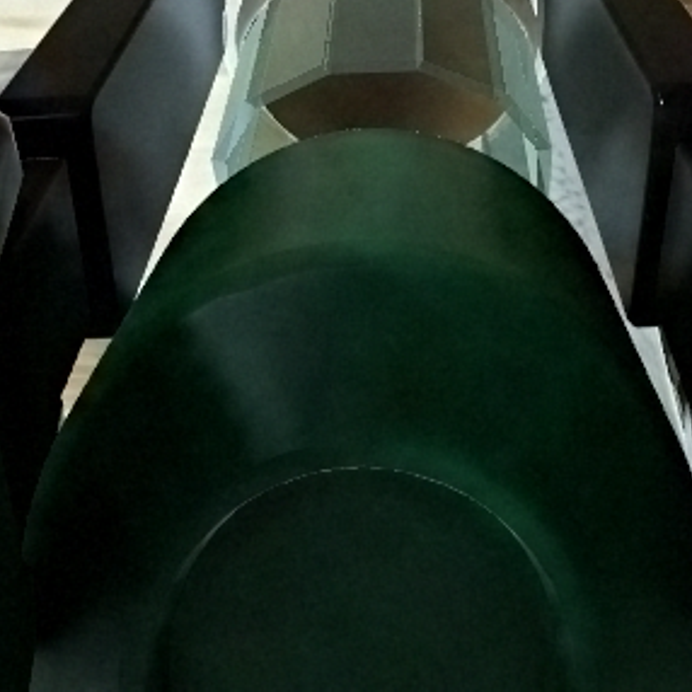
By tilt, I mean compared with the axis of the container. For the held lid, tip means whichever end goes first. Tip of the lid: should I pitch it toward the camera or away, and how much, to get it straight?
Toward, 25.5°
